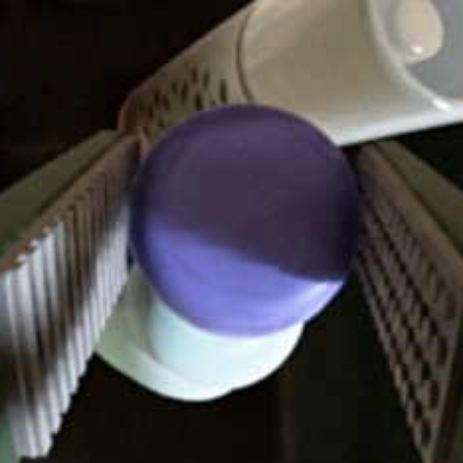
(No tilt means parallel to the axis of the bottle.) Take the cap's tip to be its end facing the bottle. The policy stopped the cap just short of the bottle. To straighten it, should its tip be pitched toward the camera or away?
Its tip should be pitched toward the camera.

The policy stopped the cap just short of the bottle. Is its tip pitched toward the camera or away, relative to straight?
Its tip is pitched away from the camera.

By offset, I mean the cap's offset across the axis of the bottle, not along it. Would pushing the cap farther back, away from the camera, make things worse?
No

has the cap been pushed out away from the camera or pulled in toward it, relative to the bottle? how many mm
pulled in toward the camera, 3.7 mm

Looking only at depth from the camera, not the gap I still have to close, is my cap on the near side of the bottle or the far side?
It's on the near side.

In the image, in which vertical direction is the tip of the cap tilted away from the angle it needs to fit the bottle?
Down

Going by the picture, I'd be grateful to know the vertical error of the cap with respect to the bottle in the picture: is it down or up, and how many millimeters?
Up, 14.5 mm

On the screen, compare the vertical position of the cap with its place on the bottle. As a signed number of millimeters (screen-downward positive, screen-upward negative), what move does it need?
+14.5 mm

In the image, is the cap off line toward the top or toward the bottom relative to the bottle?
Toward the top
